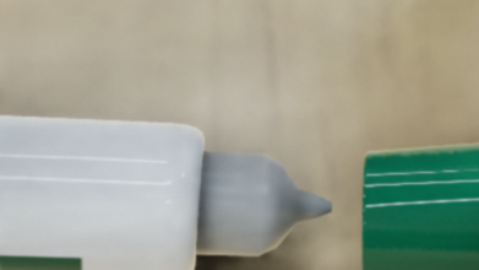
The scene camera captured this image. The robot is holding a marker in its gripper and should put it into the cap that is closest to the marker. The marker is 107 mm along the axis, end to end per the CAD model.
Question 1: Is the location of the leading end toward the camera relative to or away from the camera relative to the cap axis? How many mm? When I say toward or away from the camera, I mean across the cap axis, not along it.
Hard to tell from this view: probably between 10.0 mm toward and 8.0 mm away. I'd look again from closer, or from another side.

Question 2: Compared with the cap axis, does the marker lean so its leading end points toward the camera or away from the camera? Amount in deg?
away, 6 degrees

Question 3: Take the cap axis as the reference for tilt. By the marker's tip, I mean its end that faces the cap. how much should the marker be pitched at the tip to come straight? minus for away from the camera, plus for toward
+6°

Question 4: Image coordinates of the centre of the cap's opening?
[364, 218]

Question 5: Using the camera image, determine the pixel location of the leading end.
[331, 207]

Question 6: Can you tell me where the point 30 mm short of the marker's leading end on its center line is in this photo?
[63, 197]

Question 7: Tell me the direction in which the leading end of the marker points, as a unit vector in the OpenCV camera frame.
[0.98, 0.07, 0.21]

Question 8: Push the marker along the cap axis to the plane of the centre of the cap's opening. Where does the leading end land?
[365, 206]

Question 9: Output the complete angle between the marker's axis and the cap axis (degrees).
7 degrees
